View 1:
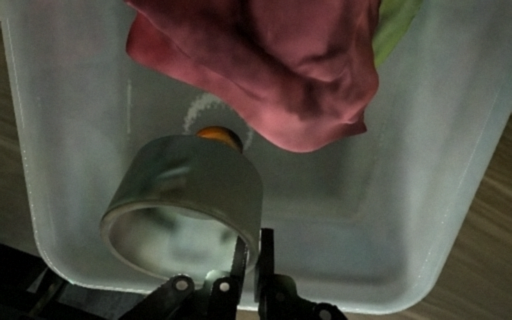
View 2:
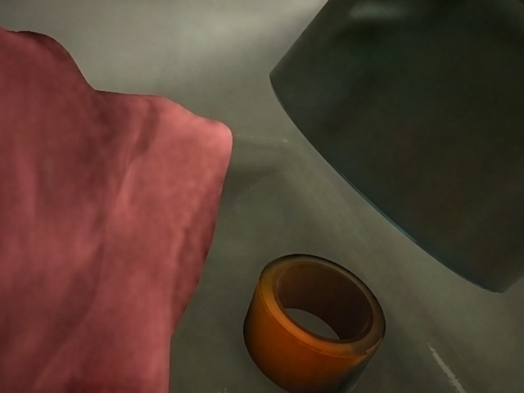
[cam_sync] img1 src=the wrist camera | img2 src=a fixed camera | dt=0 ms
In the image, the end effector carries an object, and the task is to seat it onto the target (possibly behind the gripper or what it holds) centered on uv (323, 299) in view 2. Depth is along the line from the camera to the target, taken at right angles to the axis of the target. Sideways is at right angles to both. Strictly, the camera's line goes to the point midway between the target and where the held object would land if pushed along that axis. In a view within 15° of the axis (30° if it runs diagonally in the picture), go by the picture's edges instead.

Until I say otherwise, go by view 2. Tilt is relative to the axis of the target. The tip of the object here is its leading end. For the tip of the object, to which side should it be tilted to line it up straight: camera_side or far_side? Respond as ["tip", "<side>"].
["tip", "far_side"]
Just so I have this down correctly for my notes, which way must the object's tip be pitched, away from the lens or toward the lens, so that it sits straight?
Away
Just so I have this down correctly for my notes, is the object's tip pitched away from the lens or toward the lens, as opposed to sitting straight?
Toward
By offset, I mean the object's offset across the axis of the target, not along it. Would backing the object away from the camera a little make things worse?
No
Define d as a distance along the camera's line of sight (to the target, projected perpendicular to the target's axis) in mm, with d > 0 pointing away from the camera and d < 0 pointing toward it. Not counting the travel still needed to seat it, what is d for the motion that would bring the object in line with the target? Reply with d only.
4
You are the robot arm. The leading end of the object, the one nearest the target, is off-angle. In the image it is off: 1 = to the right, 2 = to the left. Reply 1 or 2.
2
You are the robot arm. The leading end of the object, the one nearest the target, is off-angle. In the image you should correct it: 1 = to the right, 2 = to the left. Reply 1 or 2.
1
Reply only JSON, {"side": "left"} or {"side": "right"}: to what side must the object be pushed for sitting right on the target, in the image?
{"side": "left"}
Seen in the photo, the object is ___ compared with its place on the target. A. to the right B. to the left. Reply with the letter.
A
